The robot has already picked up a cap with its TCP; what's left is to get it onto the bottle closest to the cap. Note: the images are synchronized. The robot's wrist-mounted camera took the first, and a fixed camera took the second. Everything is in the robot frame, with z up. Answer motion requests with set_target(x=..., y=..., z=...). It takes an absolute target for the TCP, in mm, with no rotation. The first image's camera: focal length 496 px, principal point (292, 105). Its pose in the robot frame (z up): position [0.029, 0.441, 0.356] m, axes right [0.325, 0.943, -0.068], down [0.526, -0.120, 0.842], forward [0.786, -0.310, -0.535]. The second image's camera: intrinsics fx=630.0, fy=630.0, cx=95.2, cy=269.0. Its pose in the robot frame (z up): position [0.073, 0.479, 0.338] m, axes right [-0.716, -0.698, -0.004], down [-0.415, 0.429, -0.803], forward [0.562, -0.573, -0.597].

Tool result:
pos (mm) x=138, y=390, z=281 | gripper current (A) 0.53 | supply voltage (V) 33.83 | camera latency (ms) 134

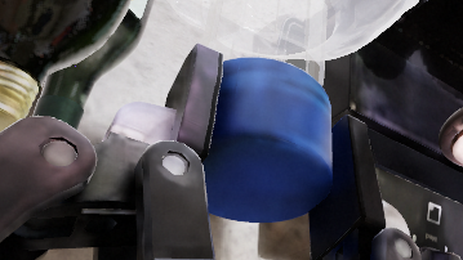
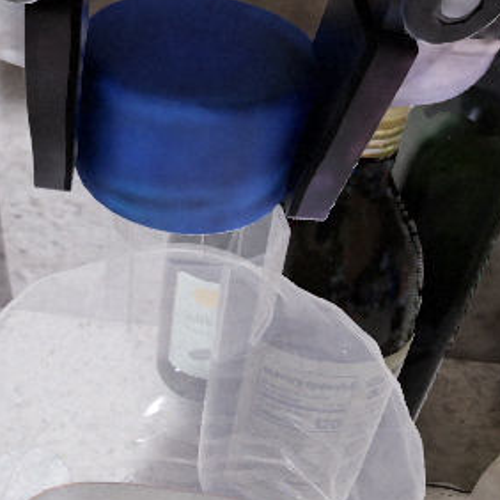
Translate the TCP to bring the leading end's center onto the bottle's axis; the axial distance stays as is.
set_target(x=131, y=393, z=281)

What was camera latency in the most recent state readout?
134 ms
